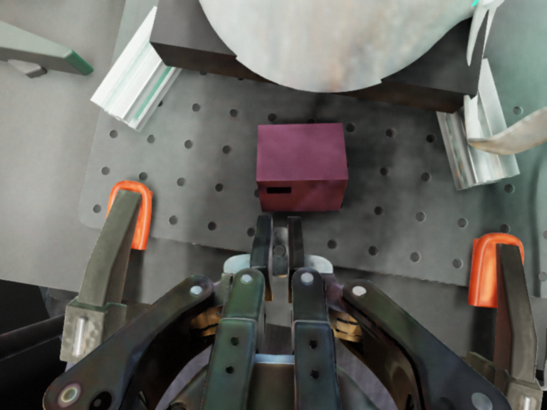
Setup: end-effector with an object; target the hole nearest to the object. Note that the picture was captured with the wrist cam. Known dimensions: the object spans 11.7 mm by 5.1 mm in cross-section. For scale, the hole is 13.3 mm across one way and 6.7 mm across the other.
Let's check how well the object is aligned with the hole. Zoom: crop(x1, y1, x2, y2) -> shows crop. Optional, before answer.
crop(200, 150, 330, 280)
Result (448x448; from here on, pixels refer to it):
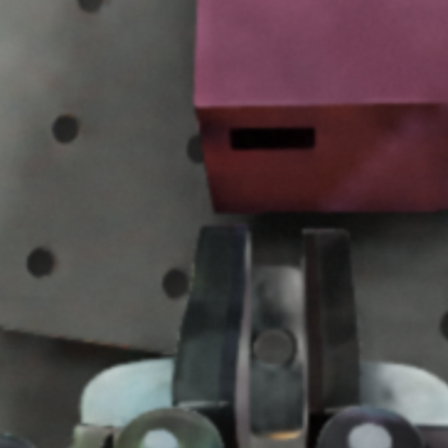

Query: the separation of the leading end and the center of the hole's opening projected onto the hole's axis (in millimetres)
18.5 mm

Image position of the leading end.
[273, 266]

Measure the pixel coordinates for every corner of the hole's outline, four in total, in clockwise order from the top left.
[227, 128], [315, 126], [315, 148], [230, 150]

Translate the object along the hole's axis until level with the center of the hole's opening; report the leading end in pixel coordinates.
[273, 159]

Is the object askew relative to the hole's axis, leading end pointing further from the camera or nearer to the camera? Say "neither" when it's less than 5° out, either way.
nearer

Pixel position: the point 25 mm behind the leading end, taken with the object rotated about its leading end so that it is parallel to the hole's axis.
[273, 428]

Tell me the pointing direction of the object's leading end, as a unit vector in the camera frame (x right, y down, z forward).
[0.00, -0.94, 0.33]

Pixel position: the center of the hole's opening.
[272, 138]

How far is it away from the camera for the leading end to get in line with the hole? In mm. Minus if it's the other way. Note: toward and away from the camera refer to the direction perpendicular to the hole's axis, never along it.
-6.5

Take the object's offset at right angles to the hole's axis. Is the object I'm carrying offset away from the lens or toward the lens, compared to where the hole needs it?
It's offset away from the lens.

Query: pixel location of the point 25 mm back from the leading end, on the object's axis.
[274, 433]
